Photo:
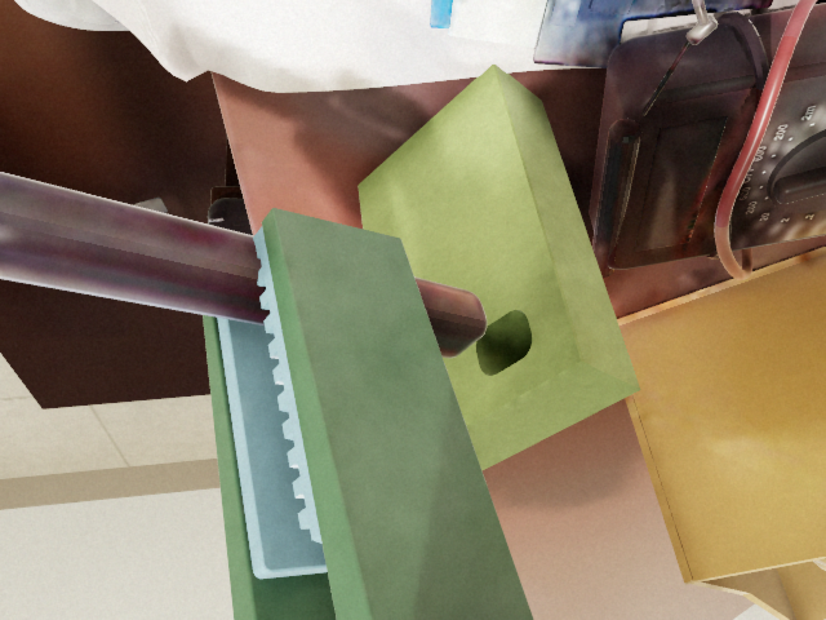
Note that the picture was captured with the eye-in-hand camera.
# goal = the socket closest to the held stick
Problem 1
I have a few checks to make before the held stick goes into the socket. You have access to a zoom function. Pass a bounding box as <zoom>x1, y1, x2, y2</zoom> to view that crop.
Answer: <zoom>420, 250, 570, 400</zoom>
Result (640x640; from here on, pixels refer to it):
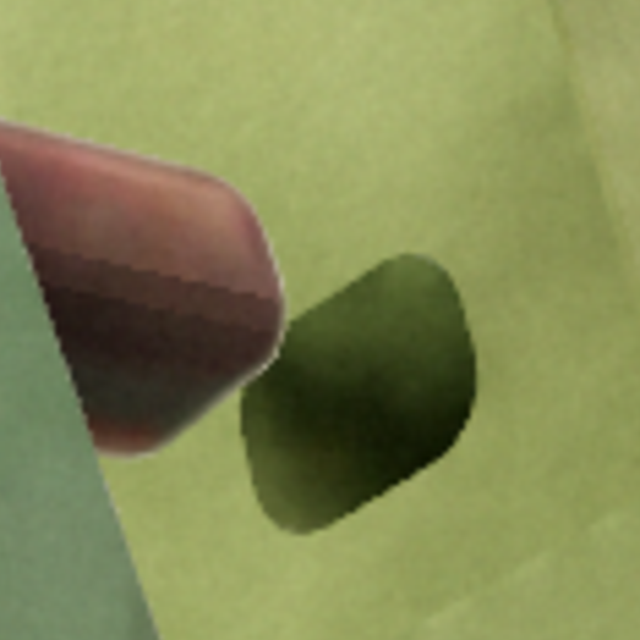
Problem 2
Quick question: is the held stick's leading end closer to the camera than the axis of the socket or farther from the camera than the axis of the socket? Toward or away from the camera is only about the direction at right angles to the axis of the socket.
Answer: closer
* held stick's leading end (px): (215, 328)
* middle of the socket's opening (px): (354, 393)
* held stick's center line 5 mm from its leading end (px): (131, 310)
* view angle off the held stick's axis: 49.0°
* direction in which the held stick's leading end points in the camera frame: [0.79, 0.17, 0.59]
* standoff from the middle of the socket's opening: 12 mm
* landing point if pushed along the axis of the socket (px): (382, 406)
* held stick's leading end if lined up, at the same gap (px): (188, 315)
